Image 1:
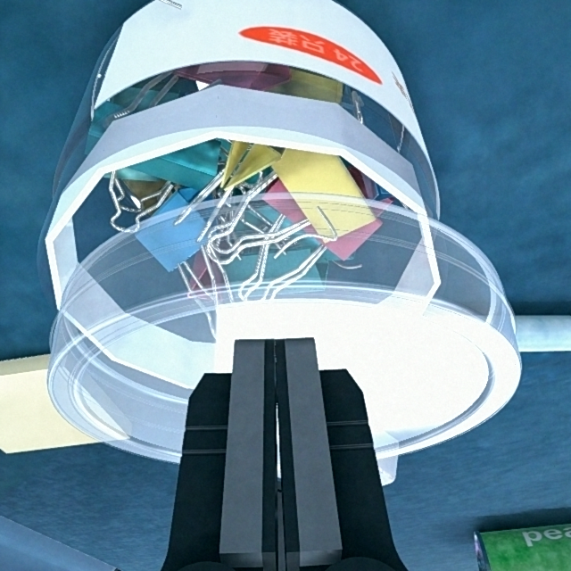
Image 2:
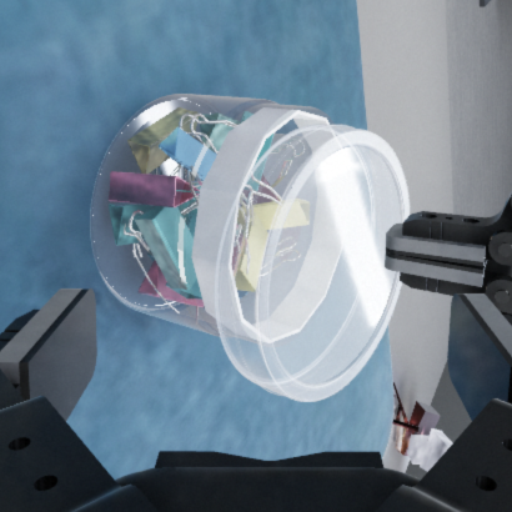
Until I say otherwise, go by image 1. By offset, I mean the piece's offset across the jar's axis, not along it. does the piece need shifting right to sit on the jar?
no
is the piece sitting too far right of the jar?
yes
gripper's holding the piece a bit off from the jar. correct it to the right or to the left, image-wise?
to the left
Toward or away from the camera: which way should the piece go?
Toward the camera
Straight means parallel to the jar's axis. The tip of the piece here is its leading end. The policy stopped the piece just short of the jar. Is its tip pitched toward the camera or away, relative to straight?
Its tip is pitched toward the camera.
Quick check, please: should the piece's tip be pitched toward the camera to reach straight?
No
